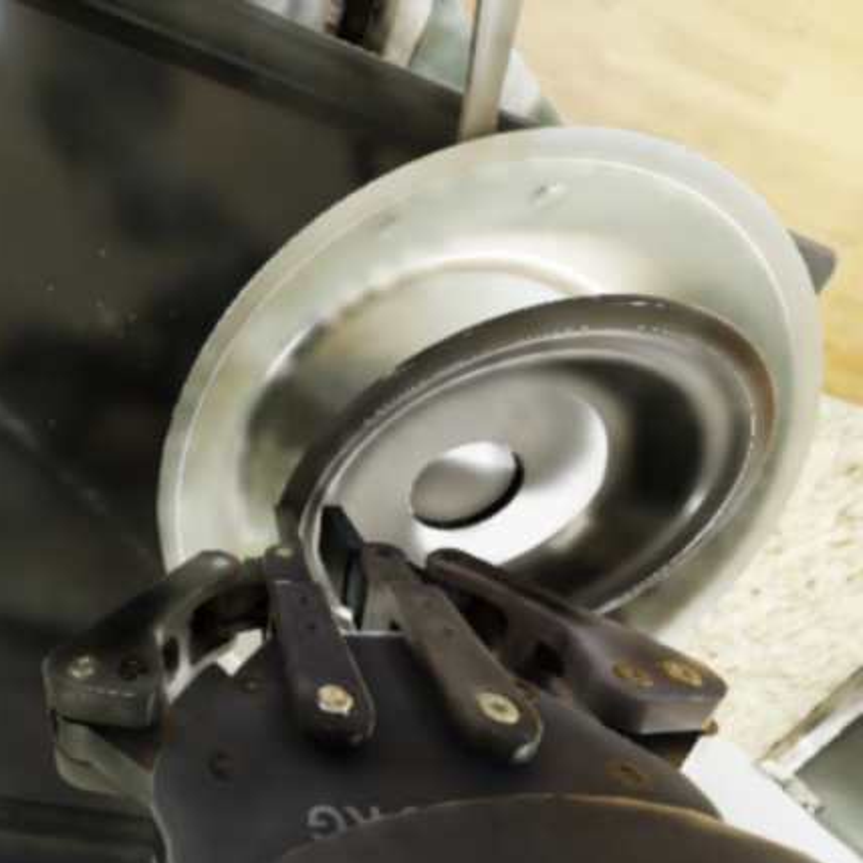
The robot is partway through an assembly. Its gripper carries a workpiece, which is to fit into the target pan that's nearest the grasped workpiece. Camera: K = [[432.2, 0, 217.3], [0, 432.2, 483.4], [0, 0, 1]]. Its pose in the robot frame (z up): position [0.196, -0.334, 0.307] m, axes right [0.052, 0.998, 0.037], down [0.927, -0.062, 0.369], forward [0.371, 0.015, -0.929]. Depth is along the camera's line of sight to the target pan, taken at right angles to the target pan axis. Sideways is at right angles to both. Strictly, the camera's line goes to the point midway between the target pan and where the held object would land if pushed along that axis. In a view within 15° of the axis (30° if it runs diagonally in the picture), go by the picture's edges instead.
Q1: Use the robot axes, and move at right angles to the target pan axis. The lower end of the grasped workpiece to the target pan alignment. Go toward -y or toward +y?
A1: +y
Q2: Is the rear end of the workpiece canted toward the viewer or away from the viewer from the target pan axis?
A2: away
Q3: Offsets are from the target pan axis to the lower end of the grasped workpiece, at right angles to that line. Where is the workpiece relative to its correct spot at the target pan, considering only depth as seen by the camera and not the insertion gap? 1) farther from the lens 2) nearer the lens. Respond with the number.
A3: 2
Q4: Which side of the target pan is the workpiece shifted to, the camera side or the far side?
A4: The camera side, 23.9 mm.
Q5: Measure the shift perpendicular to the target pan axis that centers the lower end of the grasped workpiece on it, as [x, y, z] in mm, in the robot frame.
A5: [16.7, 17.4, 0.0]
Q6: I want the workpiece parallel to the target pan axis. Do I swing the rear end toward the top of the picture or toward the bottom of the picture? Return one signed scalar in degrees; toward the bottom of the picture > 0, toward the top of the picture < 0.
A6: -12
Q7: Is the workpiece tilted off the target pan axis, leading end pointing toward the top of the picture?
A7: yes
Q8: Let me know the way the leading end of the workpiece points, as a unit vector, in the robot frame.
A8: [-0.25, 0.01, -0.97]
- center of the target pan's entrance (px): [479, 505]
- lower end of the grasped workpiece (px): [459, 483]
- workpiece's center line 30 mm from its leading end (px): [495, 525]
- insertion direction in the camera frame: [-0.04, -0.37, 0.93]
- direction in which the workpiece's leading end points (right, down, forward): [-0.04, -0.59, 0.80]
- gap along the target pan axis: 8.5 mm
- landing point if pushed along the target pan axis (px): [450, 476]
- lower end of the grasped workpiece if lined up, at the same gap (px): [490, 512]
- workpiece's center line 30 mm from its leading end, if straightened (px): [501, 510]
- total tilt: 15°
